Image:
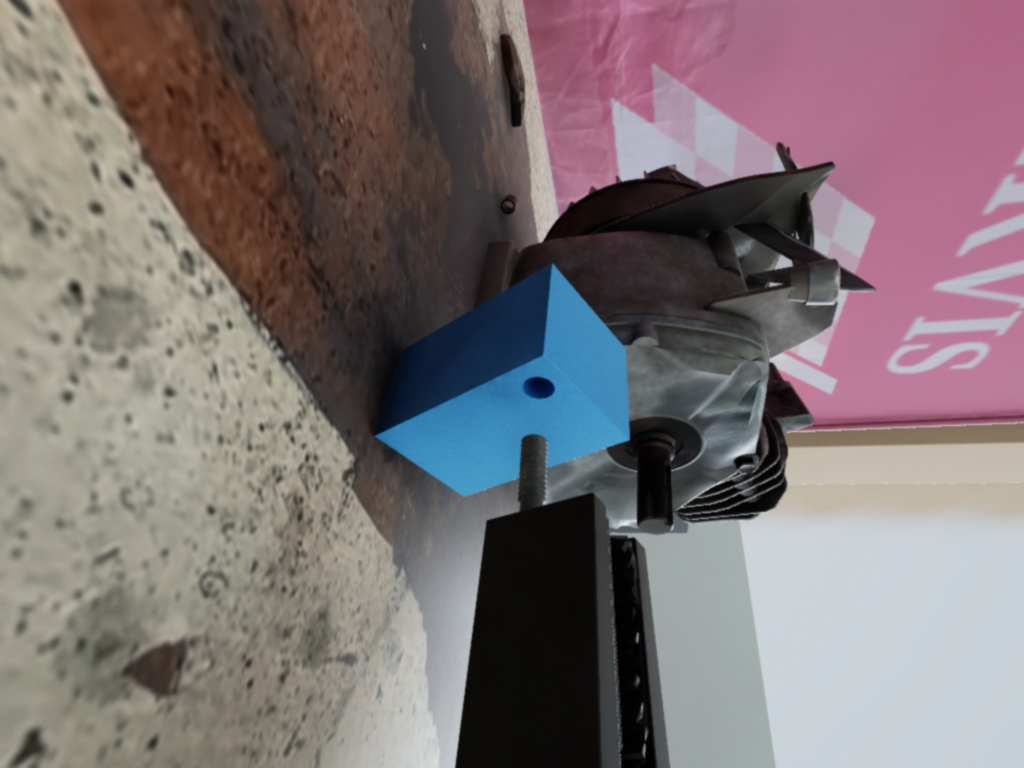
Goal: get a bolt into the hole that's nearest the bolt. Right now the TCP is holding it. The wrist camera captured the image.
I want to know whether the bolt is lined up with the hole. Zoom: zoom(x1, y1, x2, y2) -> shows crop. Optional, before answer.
zoom(430, 320, 640, 530)
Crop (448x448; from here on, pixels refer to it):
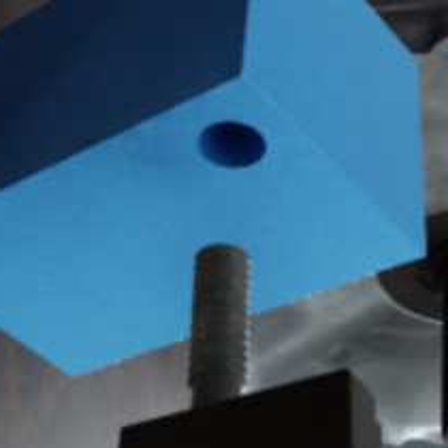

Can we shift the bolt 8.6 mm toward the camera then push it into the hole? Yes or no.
No. Tilt the bolt's back end 2° left, pivoting on its leading end. Then make that move, and guide it straight in.
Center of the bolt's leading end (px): [222, 260]
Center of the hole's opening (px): [231, 145]
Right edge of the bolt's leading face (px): [251, 262]
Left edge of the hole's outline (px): [196, 141]
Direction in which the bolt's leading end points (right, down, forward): [0.06, -0.74, 0.67]

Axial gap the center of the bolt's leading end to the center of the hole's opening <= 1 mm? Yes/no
No
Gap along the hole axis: 13.6 mm
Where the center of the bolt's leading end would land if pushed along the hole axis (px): [230, 184]
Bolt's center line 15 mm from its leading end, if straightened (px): [213, 355]
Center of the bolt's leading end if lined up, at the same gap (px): [223, 222]
